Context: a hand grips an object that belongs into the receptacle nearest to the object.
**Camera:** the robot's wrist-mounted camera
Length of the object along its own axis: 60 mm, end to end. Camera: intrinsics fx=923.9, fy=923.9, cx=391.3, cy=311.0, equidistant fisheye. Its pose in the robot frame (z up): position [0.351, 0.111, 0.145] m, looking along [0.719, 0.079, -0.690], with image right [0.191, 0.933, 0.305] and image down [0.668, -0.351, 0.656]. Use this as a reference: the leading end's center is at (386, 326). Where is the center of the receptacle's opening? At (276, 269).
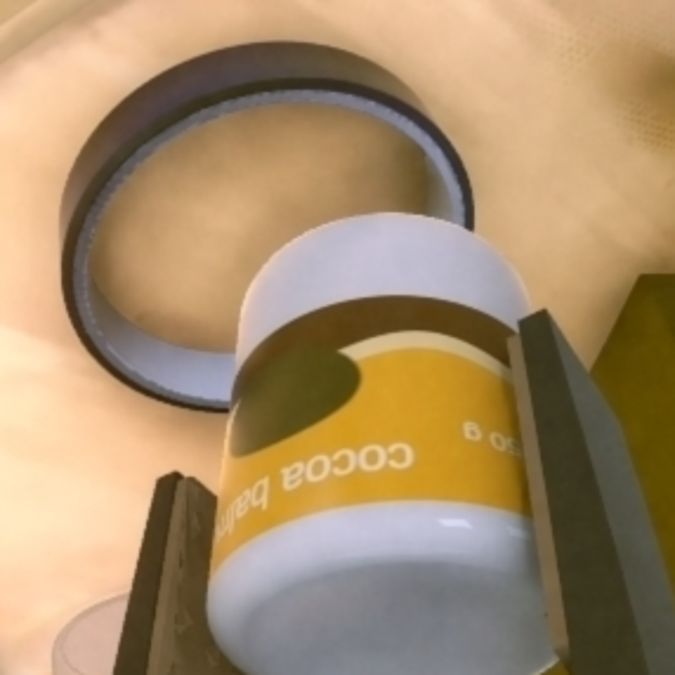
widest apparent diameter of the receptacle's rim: 374 px
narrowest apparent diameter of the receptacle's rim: 286 px
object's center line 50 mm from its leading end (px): (399, 579)
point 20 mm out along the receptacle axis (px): (301, 342)
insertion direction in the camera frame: [-0.31, -0.66, 0.69]
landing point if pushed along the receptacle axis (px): (351, 250)

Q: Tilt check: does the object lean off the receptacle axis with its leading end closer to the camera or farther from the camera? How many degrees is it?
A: farther, 4.4°

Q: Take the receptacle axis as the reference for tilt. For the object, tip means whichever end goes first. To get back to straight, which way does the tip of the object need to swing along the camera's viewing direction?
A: Toward the camera

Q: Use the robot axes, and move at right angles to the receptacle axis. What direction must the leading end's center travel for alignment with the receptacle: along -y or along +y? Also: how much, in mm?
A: -y, 14.5 mm

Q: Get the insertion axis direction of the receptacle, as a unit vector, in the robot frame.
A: [0.00, 0.00, -1.00]

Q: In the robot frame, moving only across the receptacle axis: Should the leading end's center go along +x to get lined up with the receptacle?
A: no

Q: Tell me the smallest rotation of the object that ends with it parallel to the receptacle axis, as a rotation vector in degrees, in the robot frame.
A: [-15, 4, 0]

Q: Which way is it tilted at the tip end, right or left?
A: right

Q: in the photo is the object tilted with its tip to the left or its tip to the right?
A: right

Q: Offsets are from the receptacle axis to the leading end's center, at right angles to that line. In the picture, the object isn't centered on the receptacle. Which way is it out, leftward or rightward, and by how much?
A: Rightward, 14.5 mm

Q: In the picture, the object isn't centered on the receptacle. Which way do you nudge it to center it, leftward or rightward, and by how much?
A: Leftward, 14.5 mm
